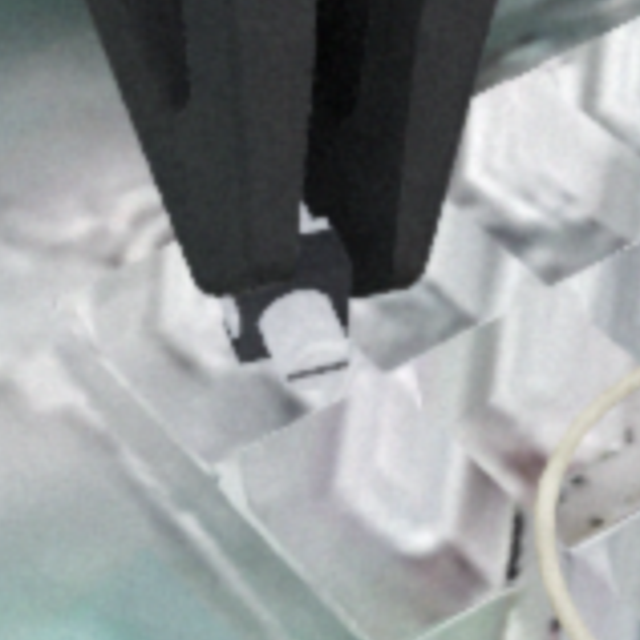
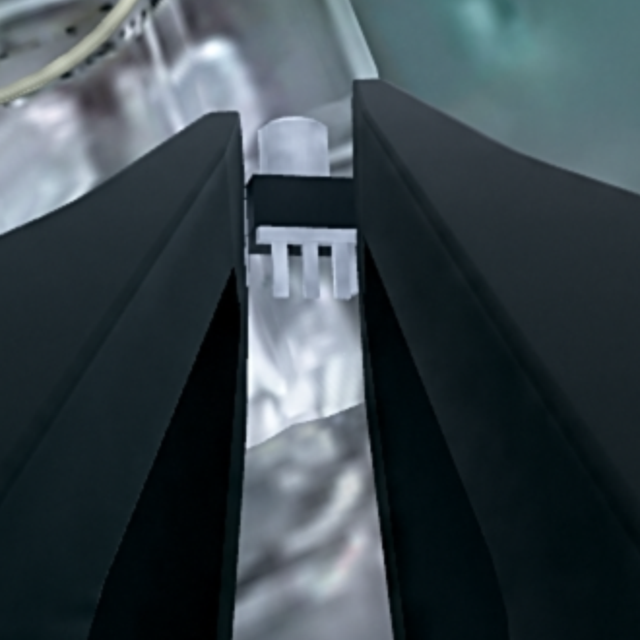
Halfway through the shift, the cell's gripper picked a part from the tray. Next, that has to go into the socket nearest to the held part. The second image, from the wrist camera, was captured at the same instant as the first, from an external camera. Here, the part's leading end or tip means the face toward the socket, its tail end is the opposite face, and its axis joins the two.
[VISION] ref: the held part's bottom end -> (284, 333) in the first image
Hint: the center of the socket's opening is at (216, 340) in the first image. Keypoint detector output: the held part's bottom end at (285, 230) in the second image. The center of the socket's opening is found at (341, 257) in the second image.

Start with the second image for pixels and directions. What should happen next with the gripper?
Tilt the part's tail end 5° left and 5° down in the image, pivoting on its leading end. Shift the part 0.54 cm right and 0.22 cm down in the image. Then push it straight in.
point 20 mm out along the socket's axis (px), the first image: (230, 163)
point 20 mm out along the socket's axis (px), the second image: (388, 216)
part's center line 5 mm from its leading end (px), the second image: (297, 216)
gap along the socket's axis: 0.16 cm
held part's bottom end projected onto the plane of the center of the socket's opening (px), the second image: (283, 233)
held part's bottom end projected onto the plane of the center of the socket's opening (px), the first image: (283, 346)
